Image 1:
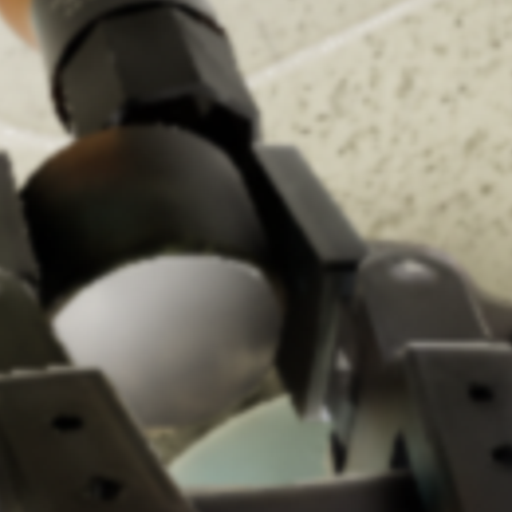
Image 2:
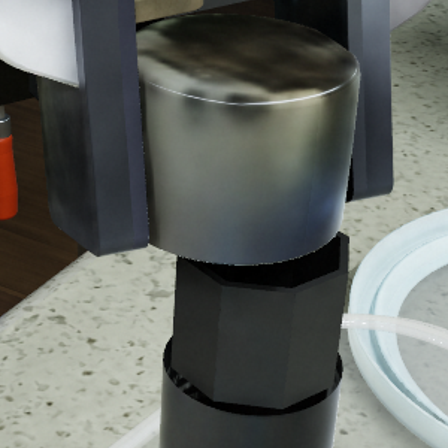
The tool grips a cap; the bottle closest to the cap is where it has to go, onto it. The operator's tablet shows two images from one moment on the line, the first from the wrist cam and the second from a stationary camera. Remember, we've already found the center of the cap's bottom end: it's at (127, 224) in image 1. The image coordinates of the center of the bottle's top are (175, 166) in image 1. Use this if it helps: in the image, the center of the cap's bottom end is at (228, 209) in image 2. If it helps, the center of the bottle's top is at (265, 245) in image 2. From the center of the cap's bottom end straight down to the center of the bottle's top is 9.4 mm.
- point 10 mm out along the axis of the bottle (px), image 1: (190, 209)
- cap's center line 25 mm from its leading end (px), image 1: (160, 352)
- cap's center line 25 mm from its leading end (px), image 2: (240, 51)
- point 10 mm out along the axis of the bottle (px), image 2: (270, 188)
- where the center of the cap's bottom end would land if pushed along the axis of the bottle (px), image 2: (224, 263)
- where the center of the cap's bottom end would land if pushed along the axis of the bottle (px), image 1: (116, 183)

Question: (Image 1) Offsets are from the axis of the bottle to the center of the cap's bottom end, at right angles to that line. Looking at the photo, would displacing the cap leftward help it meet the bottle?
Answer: No

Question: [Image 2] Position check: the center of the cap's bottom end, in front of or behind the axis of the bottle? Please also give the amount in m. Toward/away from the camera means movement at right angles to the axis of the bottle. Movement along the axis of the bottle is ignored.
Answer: in front, 0.006 m
